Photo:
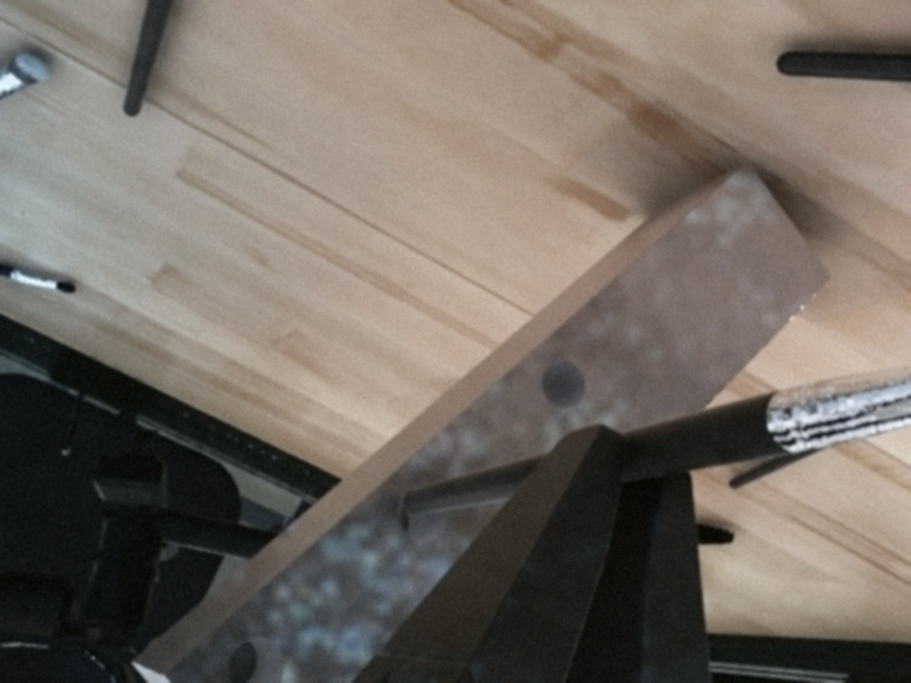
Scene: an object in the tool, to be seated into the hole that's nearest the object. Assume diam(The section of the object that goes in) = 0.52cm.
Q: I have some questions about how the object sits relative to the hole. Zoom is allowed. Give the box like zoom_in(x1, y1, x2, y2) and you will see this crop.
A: zoom_in(320, 440, 480, 600)
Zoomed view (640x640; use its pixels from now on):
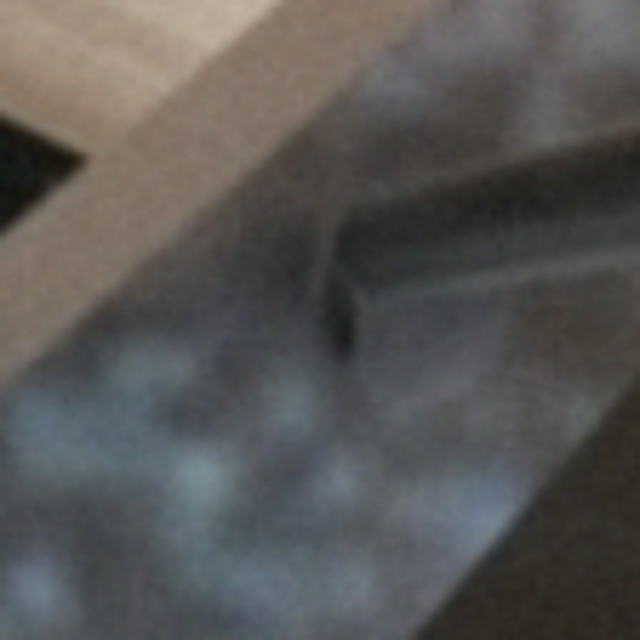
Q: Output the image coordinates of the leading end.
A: (365,249)
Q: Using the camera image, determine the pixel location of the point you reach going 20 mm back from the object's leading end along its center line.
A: (532,213)
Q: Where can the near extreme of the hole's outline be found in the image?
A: (313,315)
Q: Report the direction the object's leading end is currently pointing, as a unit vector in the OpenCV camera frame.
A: [-0.39, 0.21, 0.90]
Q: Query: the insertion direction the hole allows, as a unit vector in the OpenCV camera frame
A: [-0.39, 0.21, 0.90]
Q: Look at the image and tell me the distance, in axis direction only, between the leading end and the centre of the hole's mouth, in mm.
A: 1 mm
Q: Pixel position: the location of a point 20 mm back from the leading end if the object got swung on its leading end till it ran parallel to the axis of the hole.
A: (533,212)
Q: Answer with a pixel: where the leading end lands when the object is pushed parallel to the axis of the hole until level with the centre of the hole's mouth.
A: (358,251)
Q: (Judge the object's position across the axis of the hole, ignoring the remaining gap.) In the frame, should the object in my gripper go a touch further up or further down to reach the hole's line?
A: down
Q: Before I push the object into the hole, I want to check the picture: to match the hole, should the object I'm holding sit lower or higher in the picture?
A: lower
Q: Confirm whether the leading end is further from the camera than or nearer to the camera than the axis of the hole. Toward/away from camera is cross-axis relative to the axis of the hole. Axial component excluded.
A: Nearer
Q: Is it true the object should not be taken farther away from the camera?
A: No
